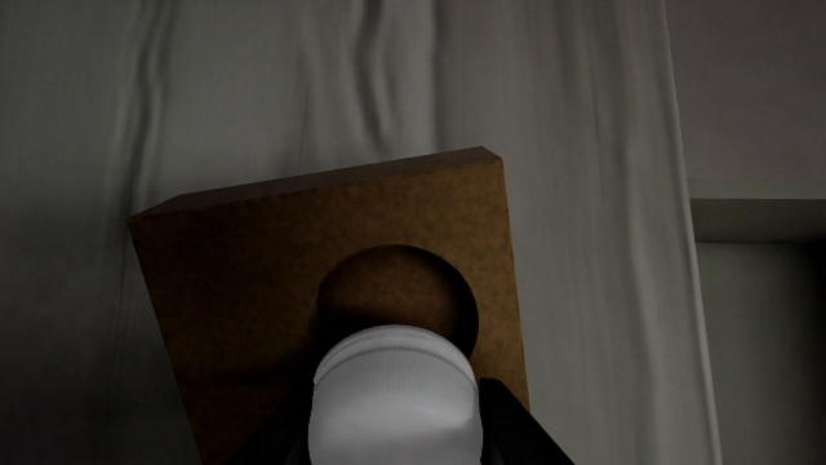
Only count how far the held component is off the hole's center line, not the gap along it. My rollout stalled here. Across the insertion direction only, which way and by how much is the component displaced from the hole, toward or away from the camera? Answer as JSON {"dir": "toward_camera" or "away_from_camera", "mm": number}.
{"dir": "away_from_camera", "mm": 10.1}
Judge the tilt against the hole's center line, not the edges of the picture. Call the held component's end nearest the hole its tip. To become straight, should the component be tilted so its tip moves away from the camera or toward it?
It should be tilted so its tip moves away from the camera.
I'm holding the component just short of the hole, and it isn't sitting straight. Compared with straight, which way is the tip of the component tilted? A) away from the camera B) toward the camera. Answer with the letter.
B
